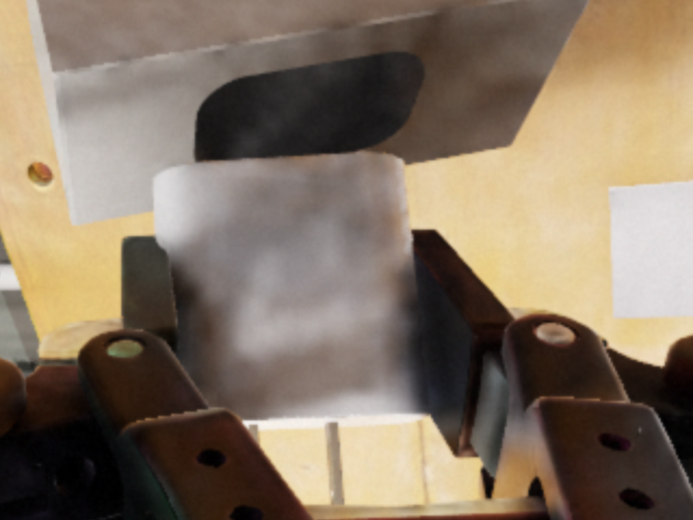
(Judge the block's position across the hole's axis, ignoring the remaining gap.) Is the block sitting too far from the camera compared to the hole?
No
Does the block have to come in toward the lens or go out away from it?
out
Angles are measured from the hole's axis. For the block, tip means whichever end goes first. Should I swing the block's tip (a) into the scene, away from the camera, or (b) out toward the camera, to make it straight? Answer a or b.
a
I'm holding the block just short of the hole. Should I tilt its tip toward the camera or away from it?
Away from the camera.
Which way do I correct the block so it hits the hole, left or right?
right
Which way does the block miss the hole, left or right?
left
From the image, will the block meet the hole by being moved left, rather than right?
No
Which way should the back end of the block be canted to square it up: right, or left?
It should be canted right.
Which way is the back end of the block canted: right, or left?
It's canted left.
